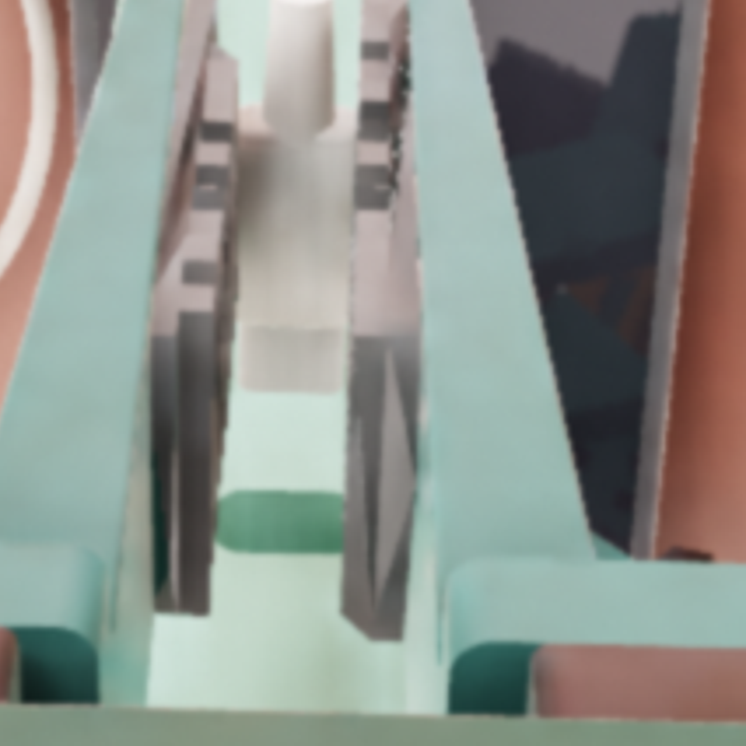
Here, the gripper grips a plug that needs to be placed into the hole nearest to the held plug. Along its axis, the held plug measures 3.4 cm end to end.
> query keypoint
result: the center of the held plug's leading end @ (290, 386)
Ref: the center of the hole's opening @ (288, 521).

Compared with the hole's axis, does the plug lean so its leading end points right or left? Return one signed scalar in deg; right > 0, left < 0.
-1.3
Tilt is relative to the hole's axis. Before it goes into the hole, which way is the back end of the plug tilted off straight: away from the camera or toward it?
The back end is tilted 3.0° away from the camera.
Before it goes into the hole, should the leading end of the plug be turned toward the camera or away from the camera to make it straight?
away
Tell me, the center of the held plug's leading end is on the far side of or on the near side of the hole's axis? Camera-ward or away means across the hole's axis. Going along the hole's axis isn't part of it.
Near side
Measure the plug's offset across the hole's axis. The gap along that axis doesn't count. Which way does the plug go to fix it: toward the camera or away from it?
Away from the camera, 9 mm.
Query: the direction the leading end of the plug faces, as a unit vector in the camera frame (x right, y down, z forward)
[-0.03, 0.85, 0.53]
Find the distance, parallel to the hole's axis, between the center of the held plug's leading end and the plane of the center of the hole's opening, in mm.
21 mm
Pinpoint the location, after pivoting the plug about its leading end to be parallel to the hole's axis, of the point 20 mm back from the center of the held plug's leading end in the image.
(291, 171)
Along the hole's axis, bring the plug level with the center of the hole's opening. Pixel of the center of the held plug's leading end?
(289, 588)
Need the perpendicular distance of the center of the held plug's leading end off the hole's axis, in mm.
9
